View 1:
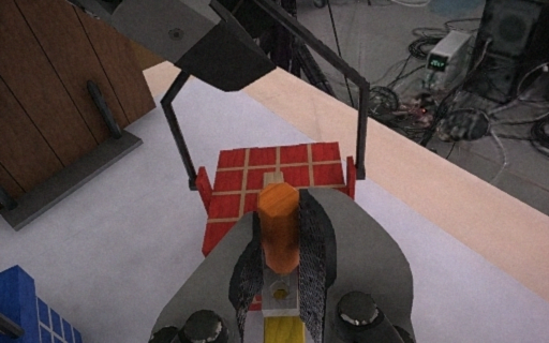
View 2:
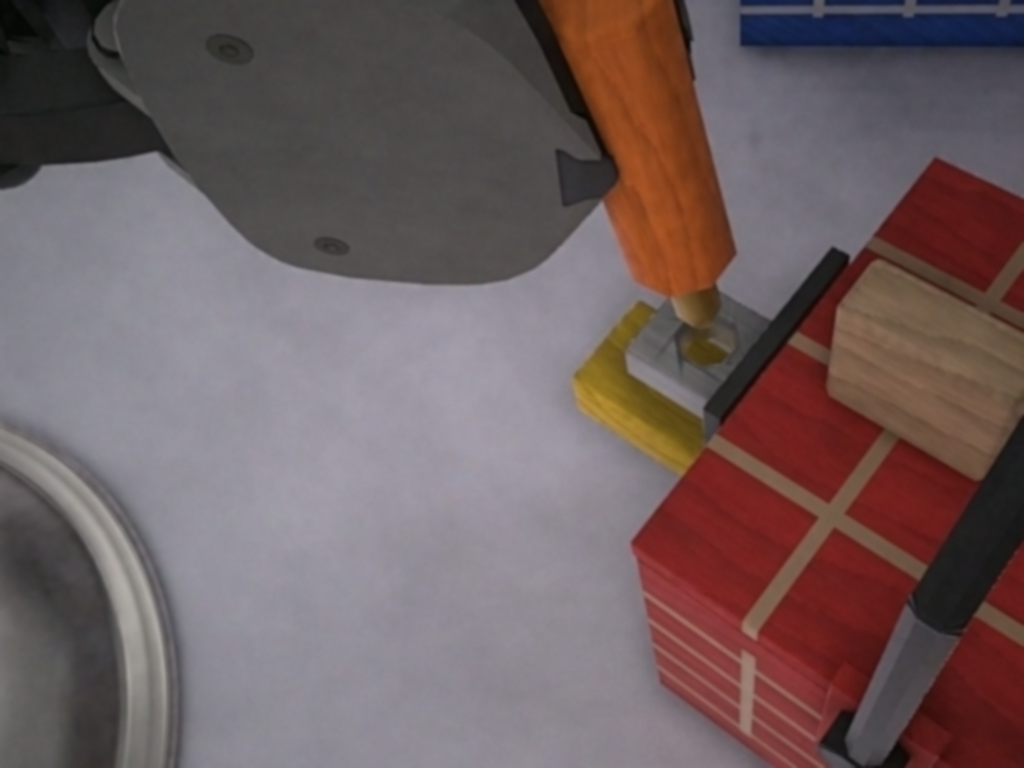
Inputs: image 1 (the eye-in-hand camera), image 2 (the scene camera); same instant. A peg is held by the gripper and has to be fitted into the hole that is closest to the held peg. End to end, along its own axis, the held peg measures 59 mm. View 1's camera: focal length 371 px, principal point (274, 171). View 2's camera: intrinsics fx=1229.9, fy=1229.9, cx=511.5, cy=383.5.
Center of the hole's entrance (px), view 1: (279, 290)
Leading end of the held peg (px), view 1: (283, 272)
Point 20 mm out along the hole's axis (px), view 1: (274, 267)
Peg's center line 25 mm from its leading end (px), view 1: (282, 247)
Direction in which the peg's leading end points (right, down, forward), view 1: [0.05, 0.61, 0.79]
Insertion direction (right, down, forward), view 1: [0.11, 0.71, 0.70]
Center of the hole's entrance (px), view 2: (706, 340)
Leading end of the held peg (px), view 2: (703, 319)
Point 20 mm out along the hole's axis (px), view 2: (704, 262)
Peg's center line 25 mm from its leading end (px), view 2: (666, 206)
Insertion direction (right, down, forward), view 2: [0.15, 0.47, 0.87]
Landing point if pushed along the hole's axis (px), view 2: (704, 362)
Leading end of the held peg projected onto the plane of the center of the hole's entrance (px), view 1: (286, 286)
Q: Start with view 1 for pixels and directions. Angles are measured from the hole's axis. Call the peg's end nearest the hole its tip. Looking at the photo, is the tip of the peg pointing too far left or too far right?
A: It's pointing too far left.
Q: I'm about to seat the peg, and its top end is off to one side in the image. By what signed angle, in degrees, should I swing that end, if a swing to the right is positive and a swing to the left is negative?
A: -2°
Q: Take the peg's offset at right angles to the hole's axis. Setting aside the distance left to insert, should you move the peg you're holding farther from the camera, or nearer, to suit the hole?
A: Nearer
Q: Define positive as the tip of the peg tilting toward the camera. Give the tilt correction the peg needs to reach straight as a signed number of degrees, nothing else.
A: 8
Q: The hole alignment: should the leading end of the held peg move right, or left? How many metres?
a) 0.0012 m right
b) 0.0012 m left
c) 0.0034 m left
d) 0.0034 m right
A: c
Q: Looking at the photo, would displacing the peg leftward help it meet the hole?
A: Yes
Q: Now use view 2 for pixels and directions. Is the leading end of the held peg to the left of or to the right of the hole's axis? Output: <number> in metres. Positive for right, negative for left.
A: -0.0004
